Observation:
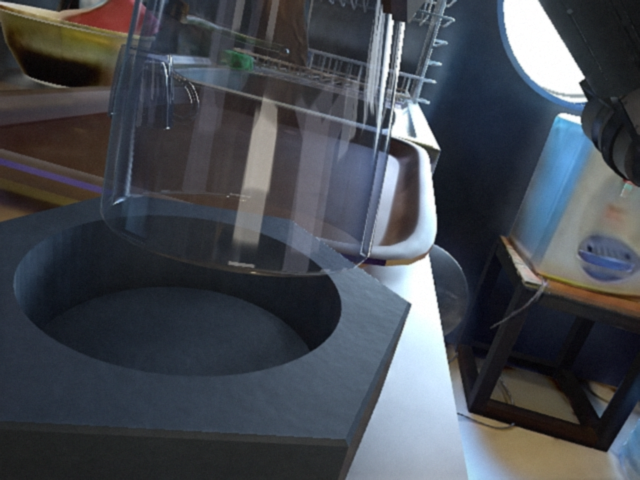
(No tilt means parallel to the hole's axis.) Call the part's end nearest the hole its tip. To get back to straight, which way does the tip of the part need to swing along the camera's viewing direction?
Away from the camera

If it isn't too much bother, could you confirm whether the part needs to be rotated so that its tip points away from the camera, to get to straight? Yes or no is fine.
Yes

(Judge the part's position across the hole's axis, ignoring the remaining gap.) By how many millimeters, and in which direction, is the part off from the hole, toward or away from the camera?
18.7 mm away from the camera

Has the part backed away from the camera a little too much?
Yes

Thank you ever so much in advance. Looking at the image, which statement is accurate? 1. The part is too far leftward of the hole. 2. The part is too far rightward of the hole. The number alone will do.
2

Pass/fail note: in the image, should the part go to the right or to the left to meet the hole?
To the left
